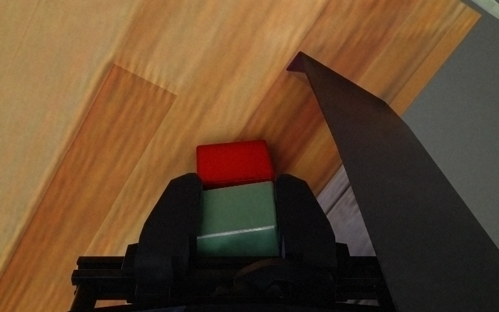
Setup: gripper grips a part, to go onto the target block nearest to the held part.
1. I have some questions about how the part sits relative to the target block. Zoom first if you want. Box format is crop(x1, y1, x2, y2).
crop(150, 130, 300, 280)
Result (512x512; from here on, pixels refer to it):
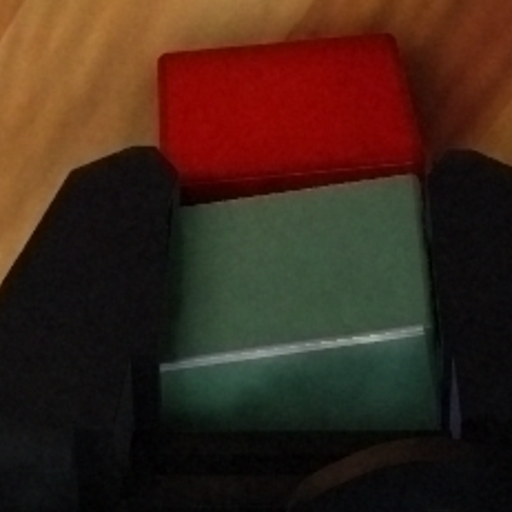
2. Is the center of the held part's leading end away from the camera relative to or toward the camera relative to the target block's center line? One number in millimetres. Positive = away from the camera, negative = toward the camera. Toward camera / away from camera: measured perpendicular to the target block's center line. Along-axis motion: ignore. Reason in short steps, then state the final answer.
Leading end at (304, 301), target block at (301, 274)
Gap along the axis ≈ 10.6 mm
Pushed straight on, it lands at (297, 246)
Its miss has a component of 28.6 px toward the camera
Scale that way ≈ 7.04 px/mm
Offset = 28.6 / 7.04 = 4.1 mm
=> -4.1
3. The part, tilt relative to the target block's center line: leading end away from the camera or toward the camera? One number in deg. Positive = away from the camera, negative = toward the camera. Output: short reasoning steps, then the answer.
Leading end at (304, 301)
20 mm back along its center line: (304, 415)
If it were straight, that would be at (320, 421)
The difference has a component of 7.5 px toward the camera
At about 7.62 px/mm, that's 7.5 / 7.62 = 1.0 mm
Its back end leans asin(1.0 / 20) = 3° that way, so its leading end points away from the camera
=> 3
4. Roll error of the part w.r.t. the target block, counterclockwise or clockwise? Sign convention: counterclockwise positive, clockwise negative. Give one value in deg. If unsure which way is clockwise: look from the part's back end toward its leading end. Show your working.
Across its leading end, its midline runs from (174, 320) to (436, 283)
Matched to the target block, that would run from (172, 308) to (437, 294)
So it's rolled about 6° counterclockwise
=> 6
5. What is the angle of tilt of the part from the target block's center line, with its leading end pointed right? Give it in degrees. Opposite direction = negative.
4
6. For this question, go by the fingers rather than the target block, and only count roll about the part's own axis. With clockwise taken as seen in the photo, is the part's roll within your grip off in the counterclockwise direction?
Yes
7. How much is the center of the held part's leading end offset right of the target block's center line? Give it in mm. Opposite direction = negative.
0.0
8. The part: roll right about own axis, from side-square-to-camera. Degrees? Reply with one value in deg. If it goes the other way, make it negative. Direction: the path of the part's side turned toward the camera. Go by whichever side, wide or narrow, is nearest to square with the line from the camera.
-10
